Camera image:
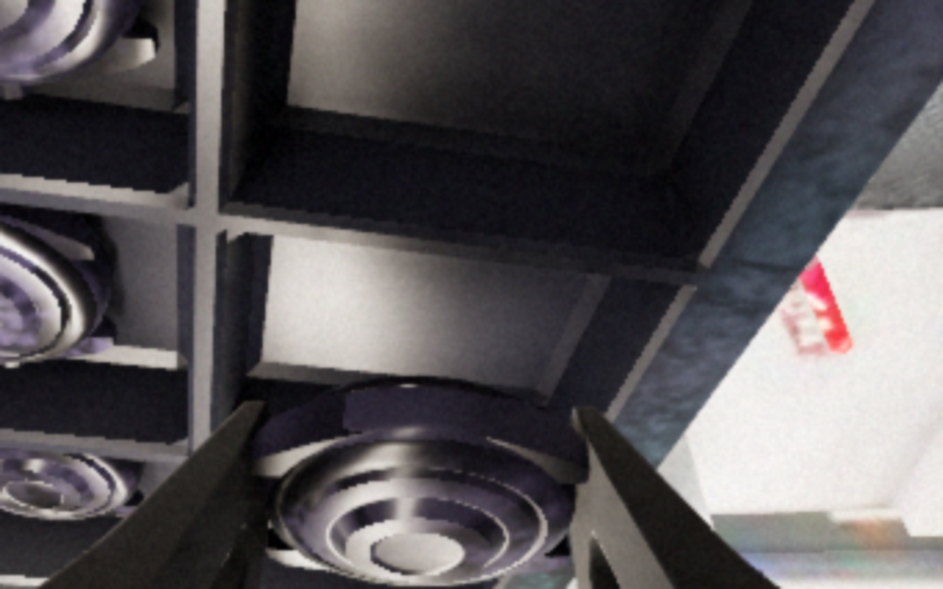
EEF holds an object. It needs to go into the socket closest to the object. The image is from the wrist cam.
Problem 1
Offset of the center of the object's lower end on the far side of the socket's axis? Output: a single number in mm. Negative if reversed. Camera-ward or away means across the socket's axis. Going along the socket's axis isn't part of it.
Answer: -12

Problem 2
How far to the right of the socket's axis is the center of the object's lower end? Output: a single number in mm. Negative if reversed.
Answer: -1

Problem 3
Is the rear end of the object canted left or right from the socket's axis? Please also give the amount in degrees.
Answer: Left, 1 degree

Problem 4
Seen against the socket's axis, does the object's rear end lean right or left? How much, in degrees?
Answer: Left, 1 degree

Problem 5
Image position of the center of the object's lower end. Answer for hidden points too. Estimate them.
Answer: (419, 454)

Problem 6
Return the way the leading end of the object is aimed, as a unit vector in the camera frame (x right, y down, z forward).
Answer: [0.02, -0.62, 0.78]

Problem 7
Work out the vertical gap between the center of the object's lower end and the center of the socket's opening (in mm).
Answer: 19 mm

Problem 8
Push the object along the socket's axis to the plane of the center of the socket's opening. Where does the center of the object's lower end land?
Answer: (418, 336)

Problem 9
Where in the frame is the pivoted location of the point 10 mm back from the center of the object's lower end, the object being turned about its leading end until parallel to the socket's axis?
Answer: (420, 531)

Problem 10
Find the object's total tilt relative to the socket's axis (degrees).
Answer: 1 degree
